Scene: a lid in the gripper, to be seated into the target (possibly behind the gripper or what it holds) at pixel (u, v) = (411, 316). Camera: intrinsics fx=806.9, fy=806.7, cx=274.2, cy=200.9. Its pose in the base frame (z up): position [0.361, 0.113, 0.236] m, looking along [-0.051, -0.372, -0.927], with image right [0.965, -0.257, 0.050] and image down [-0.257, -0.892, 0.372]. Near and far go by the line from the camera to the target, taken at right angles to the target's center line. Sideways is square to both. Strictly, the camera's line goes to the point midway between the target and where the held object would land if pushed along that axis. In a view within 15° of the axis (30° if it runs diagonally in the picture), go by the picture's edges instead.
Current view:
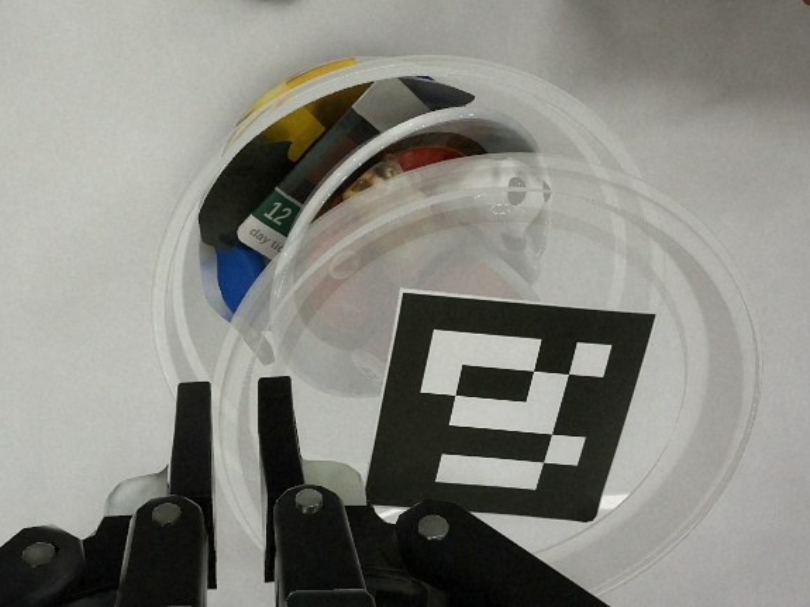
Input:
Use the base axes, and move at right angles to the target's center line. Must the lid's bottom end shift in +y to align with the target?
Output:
yes
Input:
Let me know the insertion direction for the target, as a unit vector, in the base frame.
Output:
[0.00, 0.00, -1.00]
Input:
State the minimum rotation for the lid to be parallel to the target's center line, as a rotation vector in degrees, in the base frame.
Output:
[1, 0, 0]
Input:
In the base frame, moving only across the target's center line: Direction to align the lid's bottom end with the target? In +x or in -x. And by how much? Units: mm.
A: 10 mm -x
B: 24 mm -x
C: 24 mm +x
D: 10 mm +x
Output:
A
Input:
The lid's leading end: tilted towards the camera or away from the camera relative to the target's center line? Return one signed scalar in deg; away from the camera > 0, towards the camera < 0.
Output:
1.3
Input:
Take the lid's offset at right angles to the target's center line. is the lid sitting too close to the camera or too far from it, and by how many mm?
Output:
too far from the camera, 23 mm
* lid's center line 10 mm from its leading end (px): (490, 429)
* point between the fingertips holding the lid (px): (235, 418)
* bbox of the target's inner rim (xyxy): [164, 74, 655, 509]
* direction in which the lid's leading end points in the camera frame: [-0.04, -0.35, 0.93]
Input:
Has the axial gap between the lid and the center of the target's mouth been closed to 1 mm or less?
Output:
no
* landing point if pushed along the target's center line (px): (469, 383)
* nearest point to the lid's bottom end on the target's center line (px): (417, 333)
